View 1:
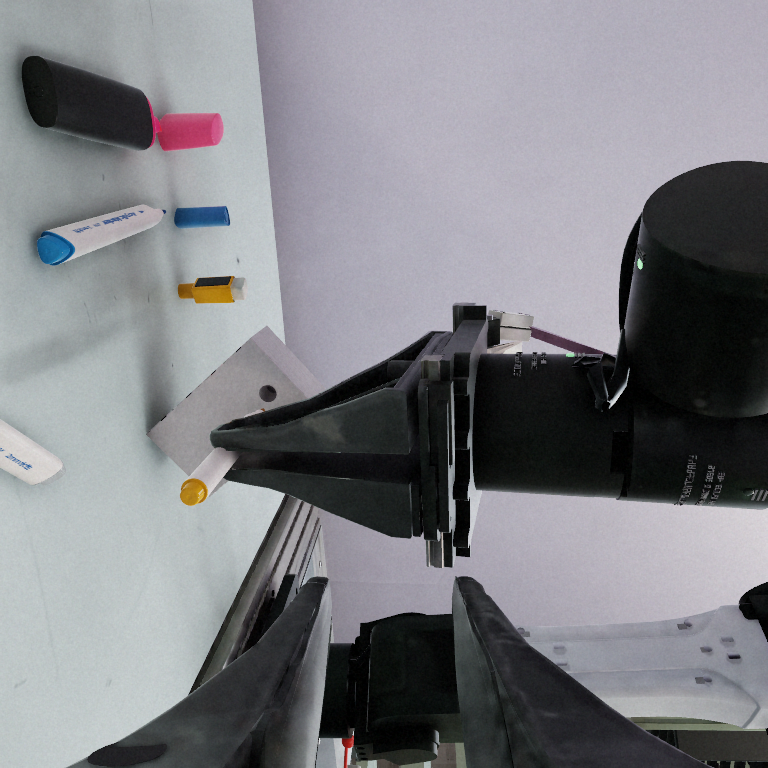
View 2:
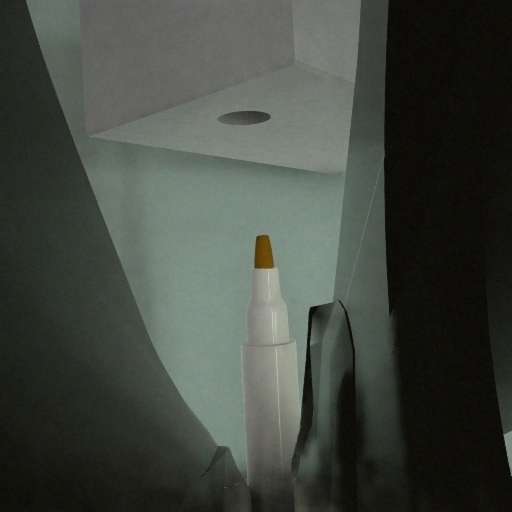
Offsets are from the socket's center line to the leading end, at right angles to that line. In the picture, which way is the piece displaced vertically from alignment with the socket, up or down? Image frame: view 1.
Down

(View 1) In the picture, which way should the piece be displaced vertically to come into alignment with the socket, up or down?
Up

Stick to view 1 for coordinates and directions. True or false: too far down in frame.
True

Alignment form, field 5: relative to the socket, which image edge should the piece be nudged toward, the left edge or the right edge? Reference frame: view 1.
Left edge
